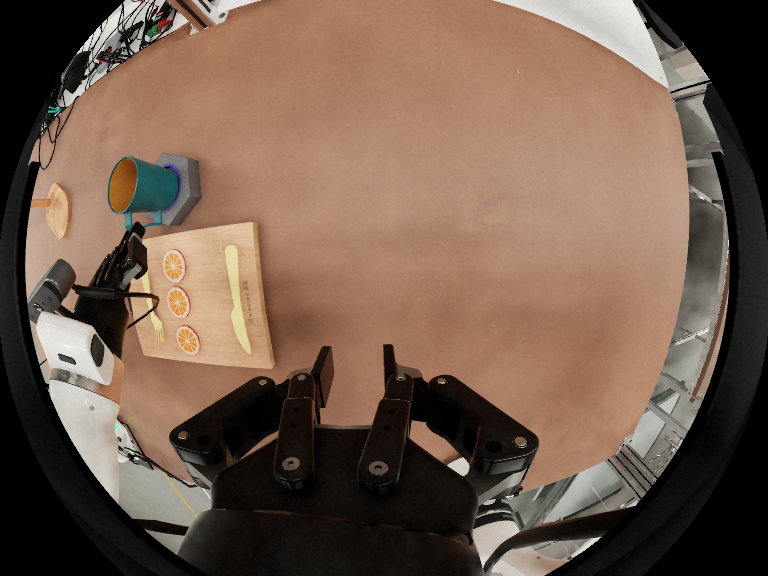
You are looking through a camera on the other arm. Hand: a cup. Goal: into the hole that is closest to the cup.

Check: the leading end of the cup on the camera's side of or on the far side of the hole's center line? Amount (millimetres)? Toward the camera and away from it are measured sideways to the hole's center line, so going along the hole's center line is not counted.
Can't tell exactly from this view: probably between 9.0 mm to the camera's side and 3.0 mm to the far side. A closer look or another angle would help.

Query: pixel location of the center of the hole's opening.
(164, 188)

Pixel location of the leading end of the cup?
(164, 190)

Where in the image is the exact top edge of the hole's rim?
(168, 165)

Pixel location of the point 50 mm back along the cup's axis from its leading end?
(143, 187)

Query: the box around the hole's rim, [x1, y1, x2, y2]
[150, 166, 179, 210]

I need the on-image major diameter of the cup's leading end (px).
42 px

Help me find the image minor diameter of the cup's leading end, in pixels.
26 px

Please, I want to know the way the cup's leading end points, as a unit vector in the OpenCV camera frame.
[-0.03, -0.20, 0.98]

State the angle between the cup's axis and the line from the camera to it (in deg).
46°

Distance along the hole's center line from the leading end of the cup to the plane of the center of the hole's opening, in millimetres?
Hard to tell at this size: roughly 0 to 34 mm. A closer look would settle it.

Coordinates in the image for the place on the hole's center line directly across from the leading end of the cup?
(163, 187)

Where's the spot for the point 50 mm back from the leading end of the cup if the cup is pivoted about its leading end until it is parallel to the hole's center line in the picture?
(143, 188)

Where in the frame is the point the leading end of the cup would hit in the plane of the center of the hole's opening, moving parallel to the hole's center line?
(165, 190)
